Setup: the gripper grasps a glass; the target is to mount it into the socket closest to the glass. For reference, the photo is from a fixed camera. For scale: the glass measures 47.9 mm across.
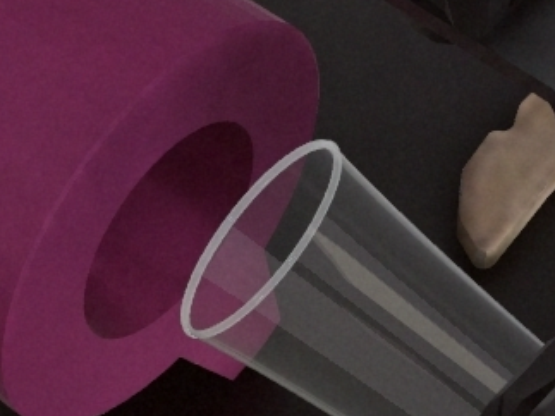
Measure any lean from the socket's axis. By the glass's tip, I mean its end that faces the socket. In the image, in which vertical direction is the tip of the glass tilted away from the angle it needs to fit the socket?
Up
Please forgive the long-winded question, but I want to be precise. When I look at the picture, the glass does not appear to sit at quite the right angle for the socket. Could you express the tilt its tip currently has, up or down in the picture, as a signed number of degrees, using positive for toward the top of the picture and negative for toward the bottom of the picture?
+3°
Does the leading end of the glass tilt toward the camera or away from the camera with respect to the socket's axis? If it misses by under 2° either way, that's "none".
Toward
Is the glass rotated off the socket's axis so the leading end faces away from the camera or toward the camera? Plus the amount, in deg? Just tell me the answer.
Toward, 4°
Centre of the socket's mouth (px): [170, 232]
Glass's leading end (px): [259, 238]
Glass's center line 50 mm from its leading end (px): [458, 389]
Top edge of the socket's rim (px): [243, 126]
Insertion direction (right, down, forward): [-0.74, -0.54, 0.40]
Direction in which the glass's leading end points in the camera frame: [-0.74, -0.59, 0.33]
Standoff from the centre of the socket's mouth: 1.67 cm
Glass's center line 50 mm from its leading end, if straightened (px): [461, 376]
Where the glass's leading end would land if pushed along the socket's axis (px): [196, 195]
